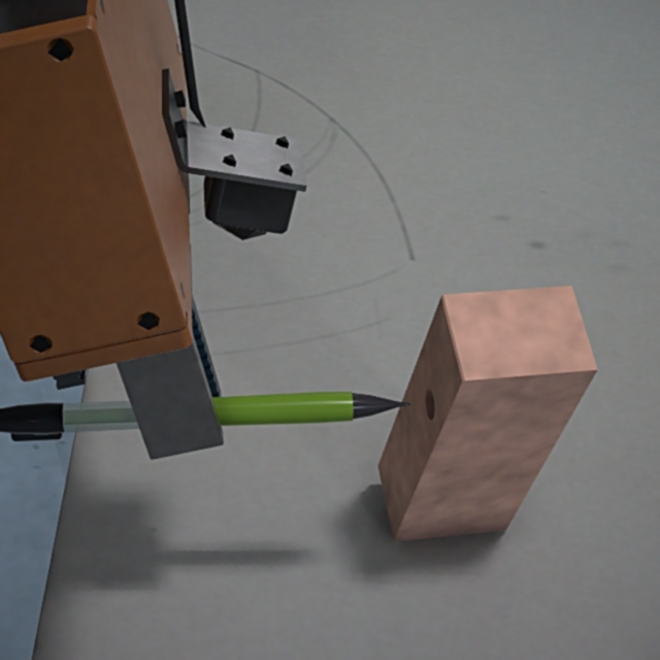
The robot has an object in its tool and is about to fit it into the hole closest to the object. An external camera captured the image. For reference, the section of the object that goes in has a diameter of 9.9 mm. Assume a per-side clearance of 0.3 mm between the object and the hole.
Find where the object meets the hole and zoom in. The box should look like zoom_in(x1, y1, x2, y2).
zoom_in(270, 280, 460, 470)
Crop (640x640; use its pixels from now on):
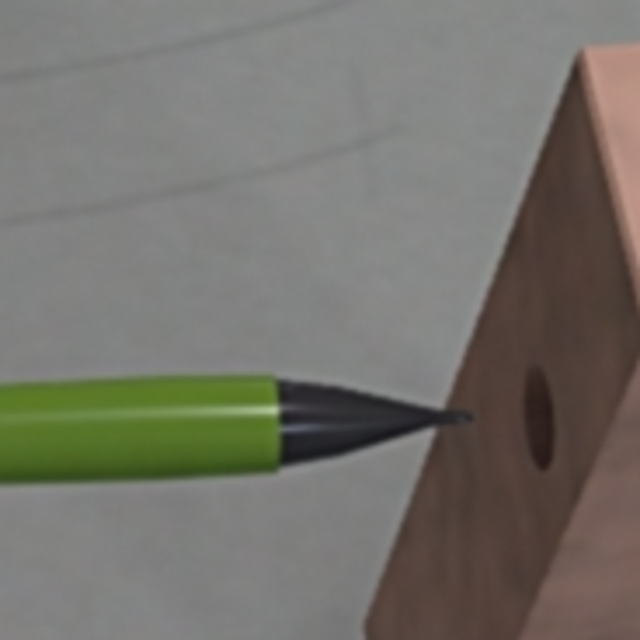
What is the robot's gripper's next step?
Tilt the object's back end 3 degrees down in the image and 7 degrees toward the camera, pivoting on its leading end. Shift the object 0.7 mm down in the image and 7.3 mm away from the camera. Then push it straight in.
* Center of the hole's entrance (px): (539, 417)
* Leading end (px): (473, 416)
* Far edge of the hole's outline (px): (524, 418)
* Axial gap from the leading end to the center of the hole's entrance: 8.5 mm
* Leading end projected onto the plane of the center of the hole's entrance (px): (559, 408)
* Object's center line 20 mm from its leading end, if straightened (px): (269, 433)
